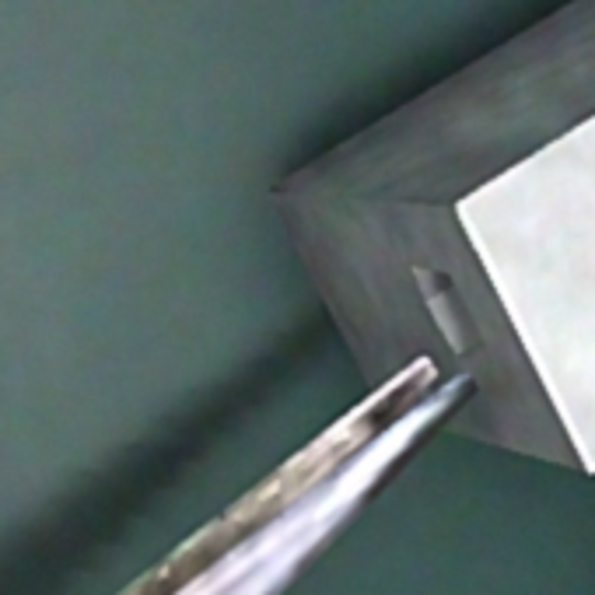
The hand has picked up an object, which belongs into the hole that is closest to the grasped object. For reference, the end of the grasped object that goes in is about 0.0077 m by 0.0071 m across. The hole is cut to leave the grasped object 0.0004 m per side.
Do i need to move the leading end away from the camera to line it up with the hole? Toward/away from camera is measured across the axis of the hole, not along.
No

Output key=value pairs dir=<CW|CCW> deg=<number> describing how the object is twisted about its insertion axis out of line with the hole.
dir=CW deg=12

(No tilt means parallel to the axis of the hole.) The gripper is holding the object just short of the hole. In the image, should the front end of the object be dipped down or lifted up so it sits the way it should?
down

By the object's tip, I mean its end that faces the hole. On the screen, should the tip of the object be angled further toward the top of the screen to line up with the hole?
No

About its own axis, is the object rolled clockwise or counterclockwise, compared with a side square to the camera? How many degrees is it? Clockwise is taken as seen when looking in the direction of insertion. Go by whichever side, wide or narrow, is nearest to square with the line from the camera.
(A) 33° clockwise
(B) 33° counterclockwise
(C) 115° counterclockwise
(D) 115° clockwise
A
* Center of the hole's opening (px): (451, 314)
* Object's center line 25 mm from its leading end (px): (227, 572)
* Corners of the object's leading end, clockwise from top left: (422, 355), (470, 374), (480, 390), (431, 371)
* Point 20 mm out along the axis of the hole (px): (250, 444)
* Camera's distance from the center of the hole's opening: 18.4 cm
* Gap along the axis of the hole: 2 mm
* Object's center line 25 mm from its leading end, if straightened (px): (200, 536)
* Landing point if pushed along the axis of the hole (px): (468, 361)
